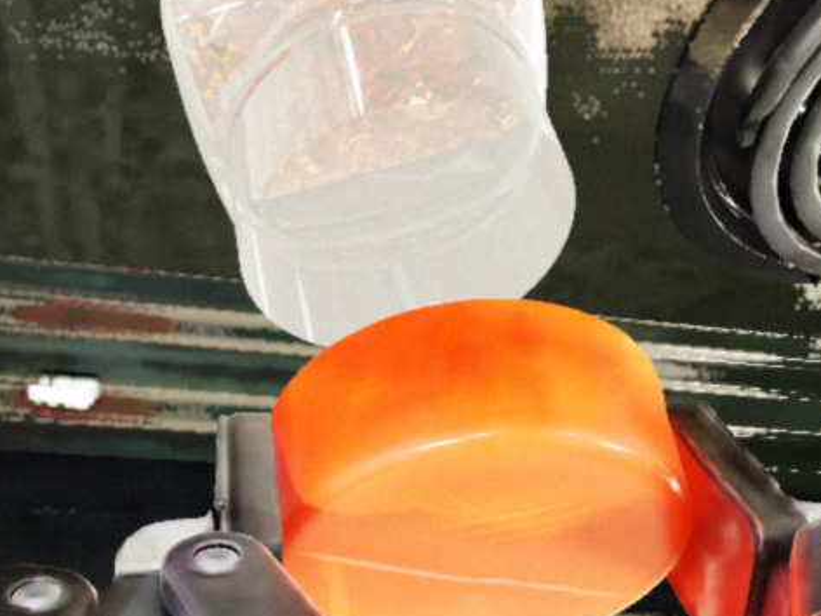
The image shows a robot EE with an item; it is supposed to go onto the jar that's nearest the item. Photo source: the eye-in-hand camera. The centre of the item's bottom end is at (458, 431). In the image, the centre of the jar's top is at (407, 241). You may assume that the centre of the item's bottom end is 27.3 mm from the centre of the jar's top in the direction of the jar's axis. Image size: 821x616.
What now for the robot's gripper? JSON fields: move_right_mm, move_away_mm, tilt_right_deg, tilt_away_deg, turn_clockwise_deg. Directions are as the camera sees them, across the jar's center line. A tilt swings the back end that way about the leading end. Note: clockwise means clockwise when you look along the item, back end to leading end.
{"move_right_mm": -0.1, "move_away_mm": -12.0, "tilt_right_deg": 4, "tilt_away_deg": 2, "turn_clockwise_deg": 0}

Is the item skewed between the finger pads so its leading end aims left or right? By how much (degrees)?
Left, 0.2°
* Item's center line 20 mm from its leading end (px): (478, 551)
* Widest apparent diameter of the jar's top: 345 px
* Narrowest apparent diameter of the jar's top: 240 px
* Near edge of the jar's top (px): (372, 111)
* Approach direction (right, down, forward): [-0.11, -0.80, 0.59]
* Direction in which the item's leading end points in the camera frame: [-0.03, -0.79, 0.61]
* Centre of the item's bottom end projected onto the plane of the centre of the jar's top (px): (421, 292)
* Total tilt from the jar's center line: 4.8°
